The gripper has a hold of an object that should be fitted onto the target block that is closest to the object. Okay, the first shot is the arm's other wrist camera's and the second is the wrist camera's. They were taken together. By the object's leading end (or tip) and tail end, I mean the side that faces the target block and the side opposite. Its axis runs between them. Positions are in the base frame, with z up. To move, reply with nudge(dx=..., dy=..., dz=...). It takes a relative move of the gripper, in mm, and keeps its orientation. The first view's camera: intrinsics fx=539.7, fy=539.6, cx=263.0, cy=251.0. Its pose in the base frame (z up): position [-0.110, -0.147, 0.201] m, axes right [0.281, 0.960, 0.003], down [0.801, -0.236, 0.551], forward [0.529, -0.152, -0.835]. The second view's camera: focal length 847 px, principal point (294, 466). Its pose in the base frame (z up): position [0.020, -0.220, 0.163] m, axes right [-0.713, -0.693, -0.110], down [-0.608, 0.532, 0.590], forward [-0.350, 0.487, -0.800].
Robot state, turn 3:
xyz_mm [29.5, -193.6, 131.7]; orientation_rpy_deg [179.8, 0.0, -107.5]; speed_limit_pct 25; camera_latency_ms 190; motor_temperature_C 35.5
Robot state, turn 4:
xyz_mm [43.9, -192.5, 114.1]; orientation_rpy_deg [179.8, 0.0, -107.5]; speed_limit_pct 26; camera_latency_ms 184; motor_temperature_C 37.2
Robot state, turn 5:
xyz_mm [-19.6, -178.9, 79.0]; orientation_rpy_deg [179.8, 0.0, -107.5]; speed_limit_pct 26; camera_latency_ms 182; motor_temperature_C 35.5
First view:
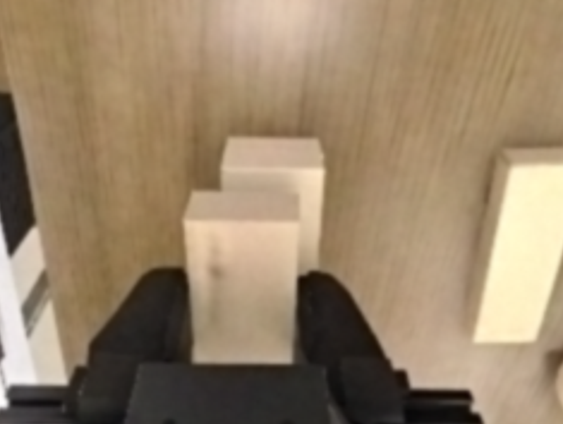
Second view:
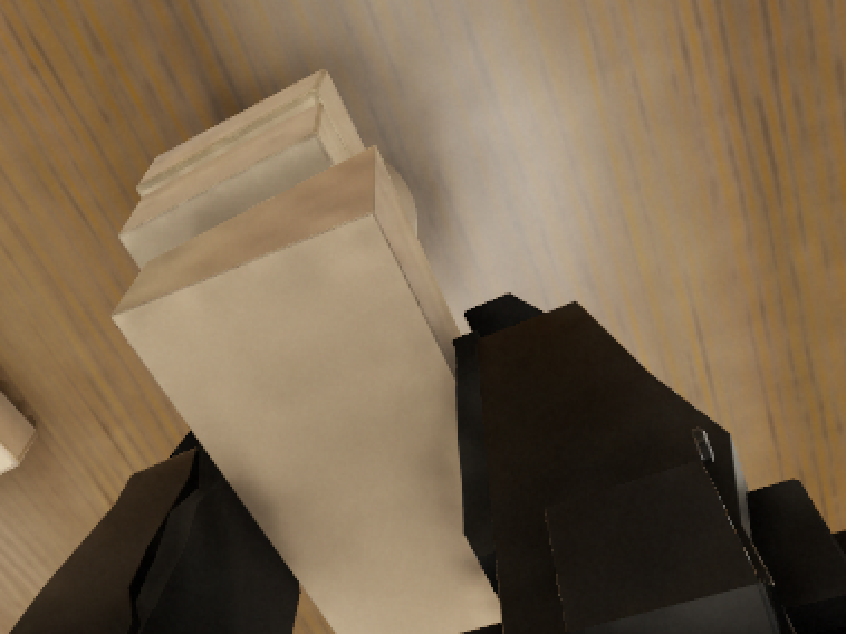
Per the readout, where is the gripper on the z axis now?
79.0 mm
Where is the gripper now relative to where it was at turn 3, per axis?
[-49.1, 14.7, -52.7]
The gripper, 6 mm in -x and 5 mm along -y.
nudge(dx=-6.0, dy=-5.0, dz=0.0)
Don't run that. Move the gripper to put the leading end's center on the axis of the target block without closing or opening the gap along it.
nudge(dx=3.5, dy=7.3, dz=0.0)
